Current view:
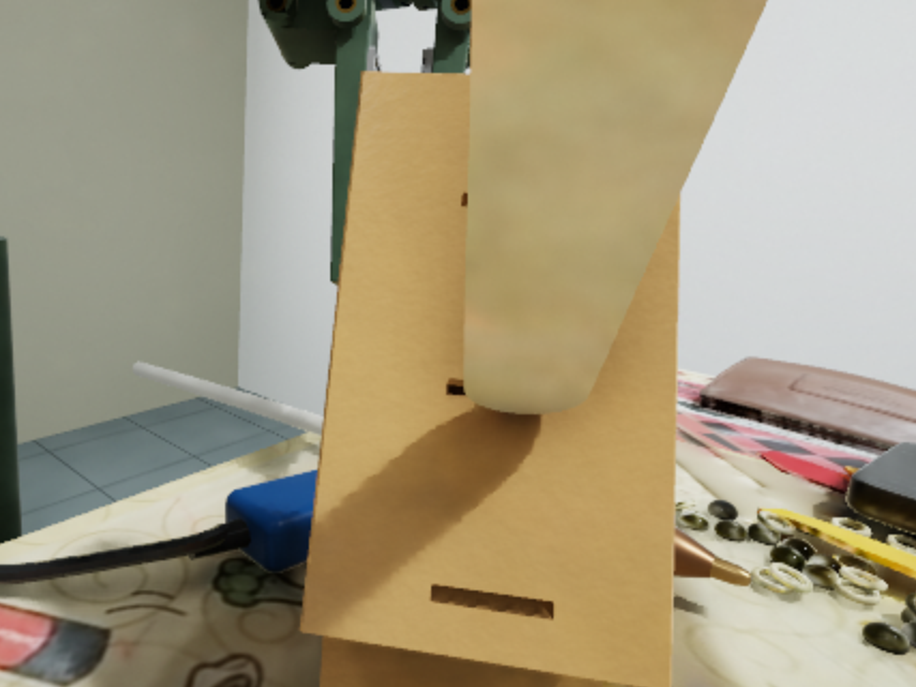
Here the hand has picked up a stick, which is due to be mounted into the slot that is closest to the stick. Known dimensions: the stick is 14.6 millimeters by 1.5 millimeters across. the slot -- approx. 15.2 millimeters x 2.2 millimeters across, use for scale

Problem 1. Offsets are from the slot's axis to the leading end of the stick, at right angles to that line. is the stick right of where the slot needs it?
yes

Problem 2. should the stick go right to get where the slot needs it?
no

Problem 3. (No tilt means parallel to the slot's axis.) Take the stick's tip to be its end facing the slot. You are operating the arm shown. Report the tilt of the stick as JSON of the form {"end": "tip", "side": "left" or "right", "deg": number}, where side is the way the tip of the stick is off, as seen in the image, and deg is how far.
{"end": "tip", "side": "right", "deg": 3}

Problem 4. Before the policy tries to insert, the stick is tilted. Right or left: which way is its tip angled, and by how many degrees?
Right, 3 degrees

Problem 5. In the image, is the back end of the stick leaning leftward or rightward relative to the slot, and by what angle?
Leftward, 3°

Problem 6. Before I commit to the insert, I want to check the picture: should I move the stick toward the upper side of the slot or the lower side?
Move it toward the upper side in the picture.

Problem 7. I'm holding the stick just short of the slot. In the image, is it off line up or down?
down

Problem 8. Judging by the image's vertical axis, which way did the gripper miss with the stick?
Down

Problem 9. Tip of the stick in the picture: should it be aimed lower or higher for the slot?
higher
